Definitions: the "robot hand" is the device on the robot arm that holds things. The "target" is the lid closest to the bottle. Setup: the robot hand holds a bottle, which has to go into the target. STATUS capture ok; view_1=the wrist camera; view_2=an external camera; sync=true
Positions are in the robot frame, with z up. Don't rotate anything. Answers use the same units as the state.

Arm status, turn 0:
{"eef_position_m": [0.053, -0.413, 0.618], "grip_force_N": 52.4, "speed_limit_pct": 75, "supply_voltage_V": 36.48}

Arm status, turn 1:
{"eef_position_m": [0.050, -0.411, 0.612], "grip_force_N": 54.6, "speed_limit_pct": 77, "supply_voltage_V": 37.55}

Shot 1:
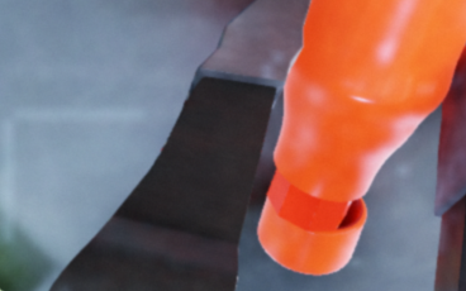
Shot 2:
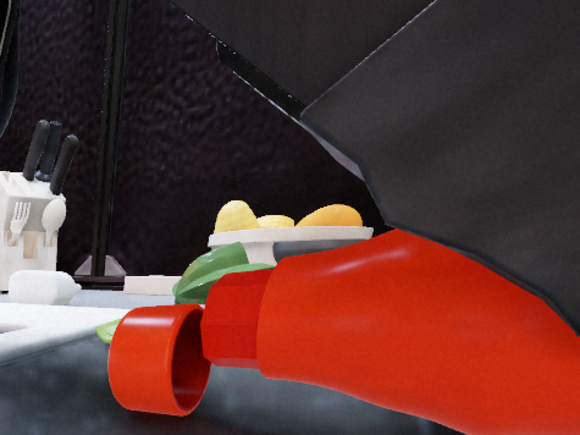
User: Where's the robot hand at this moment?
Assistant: [0.050, -0.411, 0.612]
